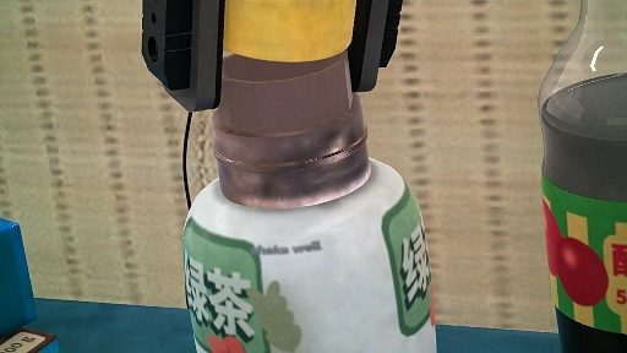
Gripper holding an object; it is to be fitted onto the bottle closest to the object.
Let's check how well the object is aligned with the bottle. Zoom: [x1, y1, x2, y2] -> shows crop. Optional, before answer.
[170, 0, 400, 230]
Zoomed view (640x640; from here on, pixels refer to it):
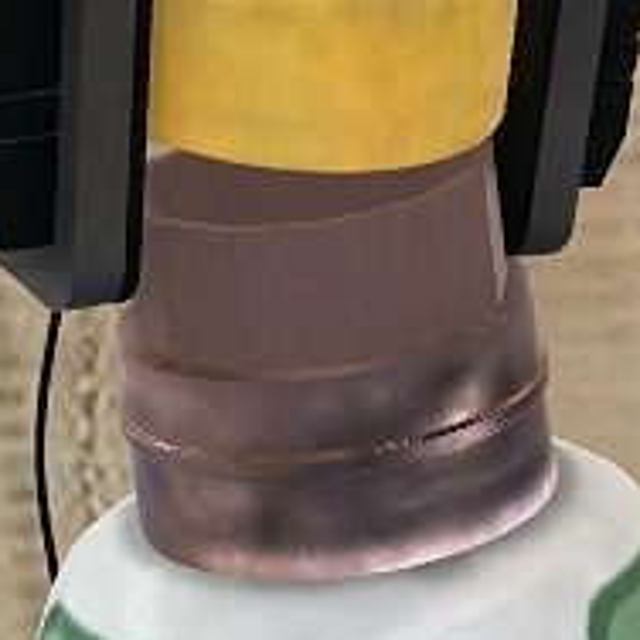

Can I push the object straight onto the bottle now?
No. Tilt the object's upper end 13° left and 7° farther from the camera, pivoting on its bottom. Move the object 0.0008 m right and 0.0030 m closer to the camera. Then slide it straight on.
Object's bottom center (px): (284, 84)
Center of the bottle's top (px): (305, 168)
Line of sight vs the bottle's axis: 73°
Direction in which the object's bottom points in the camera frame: [-0.12, 0.88, 0.46]
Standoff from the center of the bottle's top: 0.0074 m
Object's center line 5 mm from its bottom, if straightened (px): (277, 31)
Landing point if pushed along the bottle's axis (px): (294, 160)
